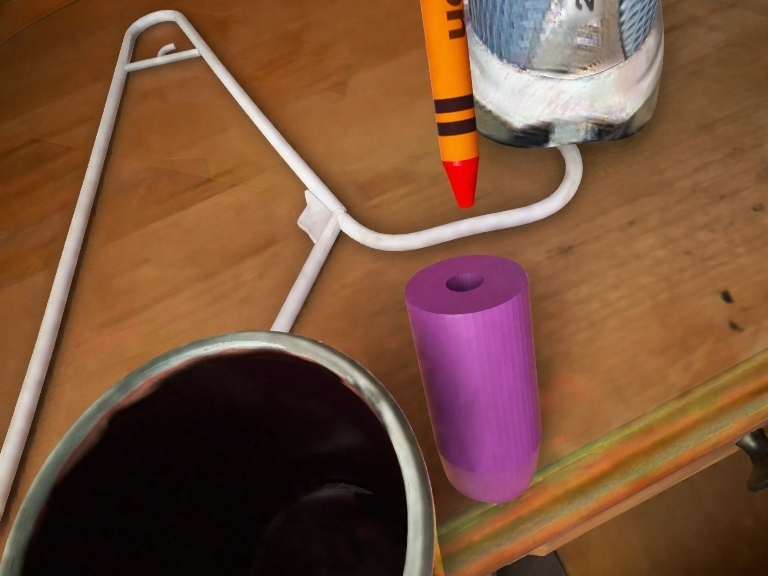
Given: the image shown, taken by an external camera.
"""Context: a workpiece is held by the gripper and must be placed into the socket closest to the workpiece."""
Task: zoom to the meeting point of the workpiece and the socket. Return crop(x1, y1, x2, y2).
crop(310, 60, 600, 350)
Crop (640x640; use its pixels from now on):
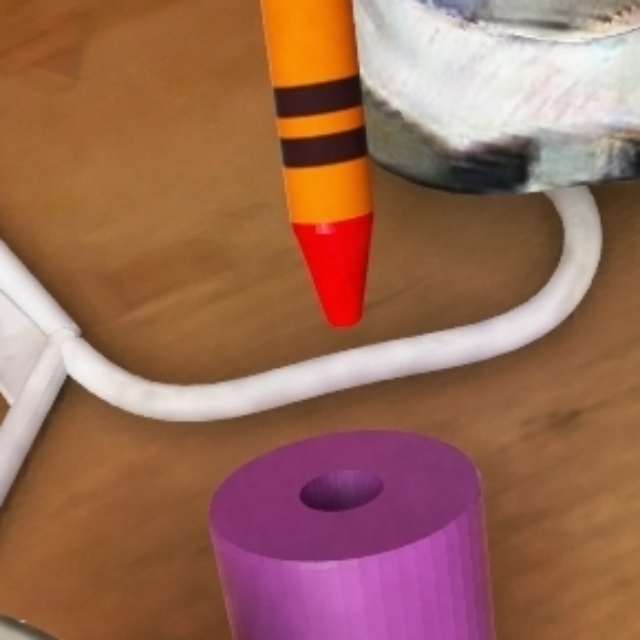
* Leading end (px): (345, 324)
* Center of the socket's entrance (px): (341, 490)
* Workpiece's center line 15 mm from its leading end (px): (327, 174)
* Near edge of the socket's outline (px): (343, 510)
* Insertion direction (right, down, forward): [0.20, 0.87, 0.46]
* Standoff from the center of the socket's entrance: 1.79 cm
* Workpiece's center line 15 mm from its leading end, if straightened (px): (325, 177)
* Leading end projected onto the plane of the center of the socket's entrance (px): (366, 480)
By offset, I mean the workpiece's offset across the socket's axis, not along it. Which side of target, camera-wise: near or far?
Far.
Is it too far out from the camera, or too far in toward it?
Too far out from the camera, 1.4 mm.
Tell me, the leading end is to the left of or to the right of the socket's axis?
Right
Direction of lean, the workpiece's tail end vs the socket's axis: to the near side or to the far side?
Far side
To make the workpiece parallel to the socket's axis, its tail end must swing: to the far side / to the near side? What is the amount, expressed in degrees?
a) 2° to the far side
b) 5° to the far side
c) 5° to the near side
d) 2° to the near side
c
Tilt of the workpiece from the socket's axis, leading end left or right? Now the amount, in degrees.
1° left
